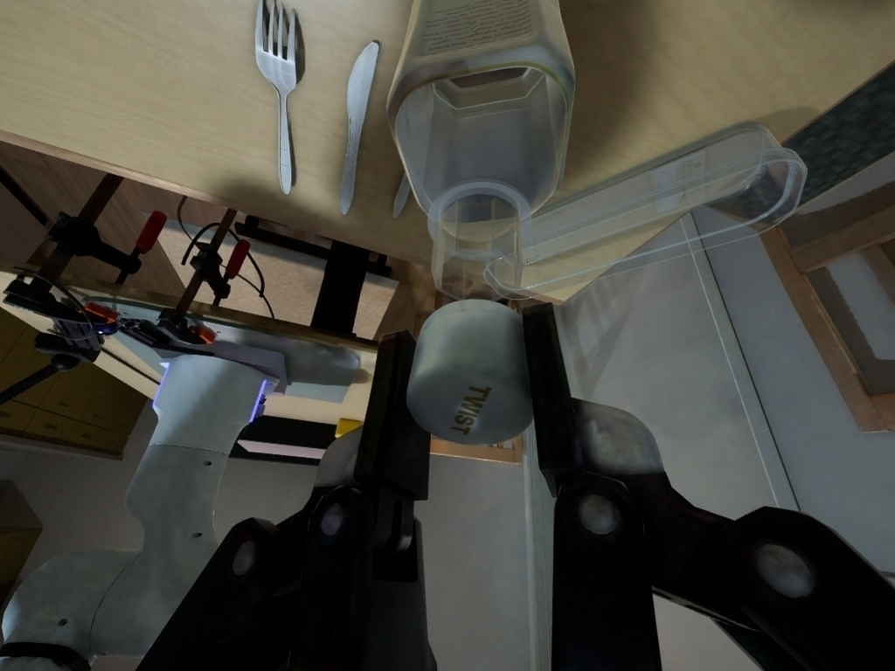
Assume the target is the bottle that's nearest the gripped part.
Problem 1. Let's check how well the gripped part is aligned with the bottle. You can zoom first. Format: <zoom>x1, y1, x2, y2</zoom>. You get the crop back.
<zoom>370, 160, 680, 470</zoom>
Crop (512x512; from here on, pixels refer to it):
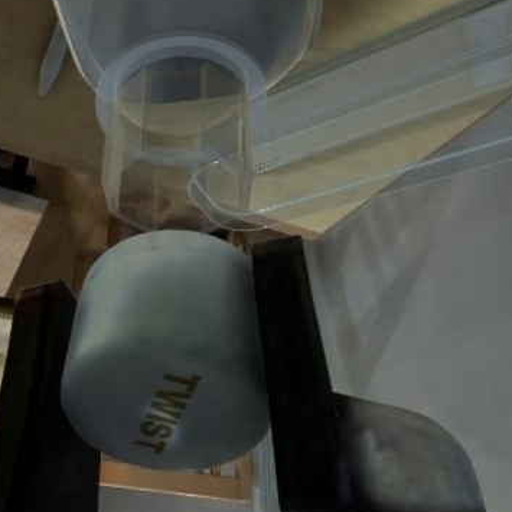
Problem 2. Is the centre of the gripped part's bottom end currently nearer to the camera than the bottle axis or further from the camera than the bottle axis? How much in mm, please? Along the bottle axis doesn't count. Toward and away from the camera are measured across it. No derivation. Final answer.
5.8 mm further
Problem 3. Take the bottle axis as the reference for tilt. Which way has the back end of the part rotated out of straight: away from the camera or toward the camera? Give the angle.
Toward the camera, 23°
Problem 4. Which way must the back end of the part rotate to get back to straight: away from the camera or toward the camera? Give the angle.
Away from the camera, 23°
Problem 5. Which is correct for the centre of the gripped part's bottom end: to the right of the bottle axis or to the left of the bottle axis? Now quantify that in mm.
0.2 mm right
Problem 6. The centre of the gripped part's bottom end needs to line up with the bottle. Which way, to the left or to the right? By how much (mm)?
0.2 mm left
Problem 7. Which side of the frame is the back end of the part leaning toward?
Left
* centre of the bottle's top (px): (176, 196)
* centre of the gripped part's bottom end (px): (174, 309)
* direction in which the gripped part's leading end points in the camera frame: [0.13, -0.64, 0.75]
